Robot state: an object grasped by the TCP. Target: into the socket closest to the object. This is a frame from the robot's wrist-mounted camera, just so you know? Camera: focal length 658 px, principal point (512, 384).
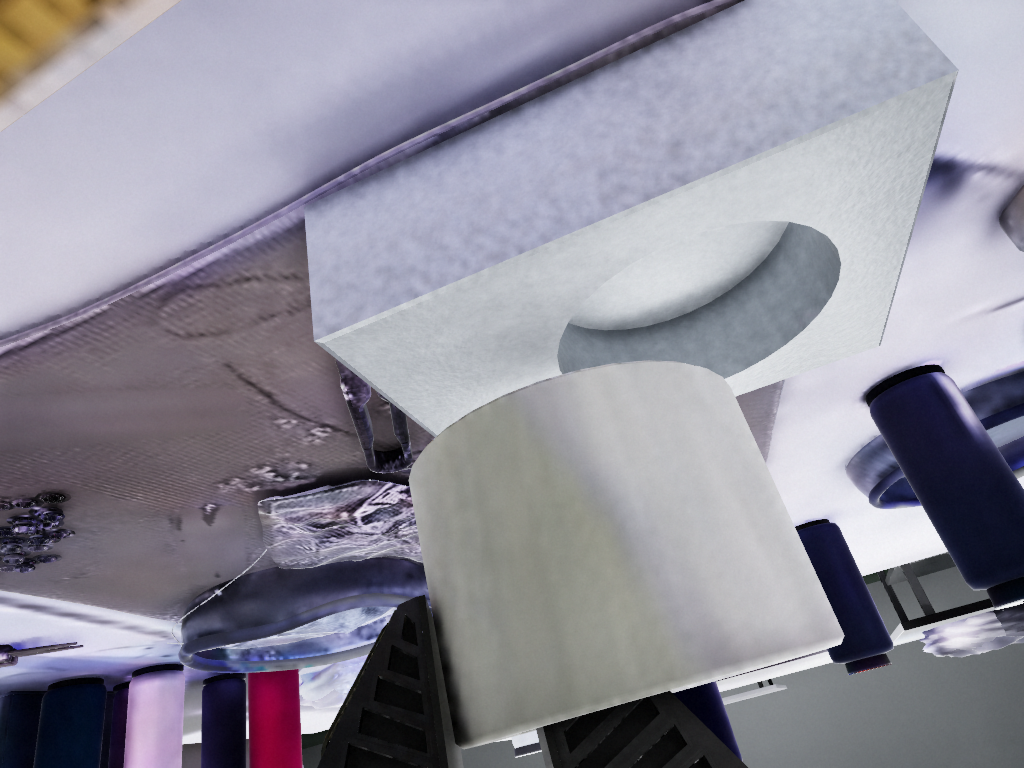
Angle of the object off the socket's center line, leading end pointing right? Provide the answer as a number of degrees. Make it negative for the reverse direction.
-1
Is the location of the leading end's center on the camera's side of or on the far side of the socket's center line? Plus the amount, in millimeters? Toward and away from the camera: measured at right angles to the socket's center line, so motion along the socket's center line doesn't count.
camera's side, 22.3 mm
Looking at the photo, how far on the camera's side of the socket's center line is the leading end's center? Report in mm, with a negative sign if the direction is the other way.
22.3
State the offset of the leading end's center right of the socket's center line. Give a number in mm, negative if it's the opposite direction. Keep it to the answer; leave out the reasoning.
-33.8
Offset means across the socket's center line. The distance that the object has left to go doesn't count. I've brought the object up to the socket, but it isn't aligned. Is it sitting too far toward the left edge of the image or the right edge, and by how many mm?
The left edge, 33.8 mm
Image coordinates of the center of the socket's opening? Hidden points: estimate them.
(695, 326)
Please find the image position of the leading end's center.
(570, 447)
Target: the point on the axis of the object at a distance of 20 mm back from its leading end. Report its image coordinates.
(601, 545)
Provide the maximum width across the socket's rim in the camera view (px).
301 px
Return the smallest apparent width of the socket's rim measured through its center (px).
146 px
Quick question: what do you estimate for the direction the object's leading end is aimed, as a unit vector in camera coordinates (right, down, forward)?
[-0.24, -0.85, 0.47]
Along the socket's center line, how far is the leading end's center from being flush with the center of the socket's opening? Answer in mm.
28.9 mm
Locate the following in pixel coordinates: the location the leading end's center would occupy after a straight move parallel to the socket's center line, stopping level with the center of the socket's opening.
(537, 330)
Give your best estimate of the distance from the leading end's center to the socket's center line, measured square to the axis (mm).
40.5 mm
